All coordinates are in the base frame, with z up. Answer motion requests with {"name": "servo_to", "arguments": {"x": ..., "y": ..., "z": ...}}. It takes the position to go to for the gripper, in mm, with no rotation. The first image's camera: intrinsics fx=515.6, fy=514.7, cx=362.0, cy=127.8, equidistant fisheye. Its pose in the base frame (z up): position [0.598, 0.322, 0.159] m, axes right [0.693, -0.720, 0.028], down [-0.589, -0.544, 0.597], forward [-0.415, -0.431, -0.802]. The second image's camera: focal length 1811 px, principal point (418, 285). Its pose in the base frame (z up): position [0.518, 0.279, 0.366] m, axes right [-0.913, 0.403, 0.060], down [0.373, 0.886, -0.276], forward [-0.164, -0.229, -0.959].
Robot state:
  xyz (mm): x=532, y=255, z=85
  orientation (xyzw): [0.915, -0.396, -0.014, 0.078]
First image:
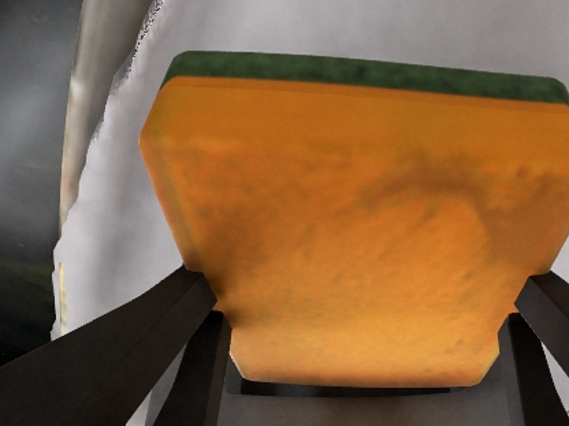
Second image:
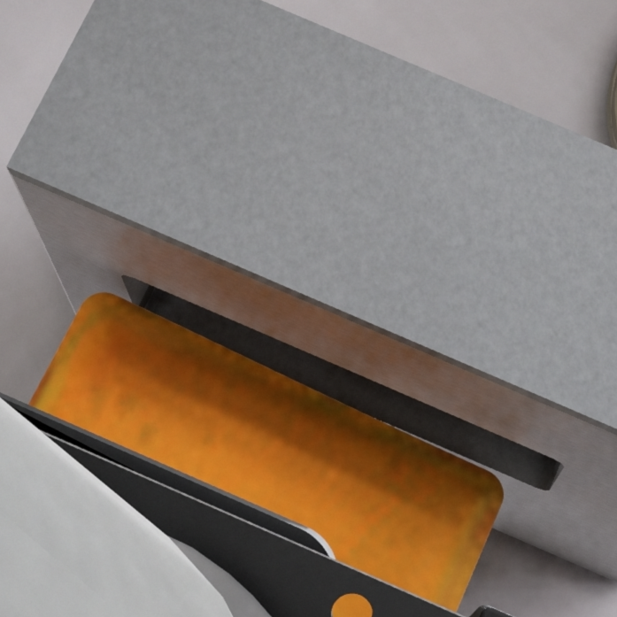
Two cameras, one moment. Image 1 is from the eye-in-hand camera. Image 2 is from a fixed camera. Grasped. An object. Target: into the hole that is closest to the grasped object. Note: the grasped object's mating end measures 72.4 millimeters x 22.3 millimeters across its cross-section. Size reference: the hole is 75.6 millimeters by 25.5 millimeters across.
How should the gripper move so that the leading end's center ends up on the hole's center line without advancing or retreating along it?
{"name": "servo_to", "arguments": {"x": 528, "y": 259, "z": 84}}
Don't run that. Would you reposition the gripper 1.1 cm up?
{"name": "servo_to", "arguments": {"x": 532, "y": 255, "z": 96}}
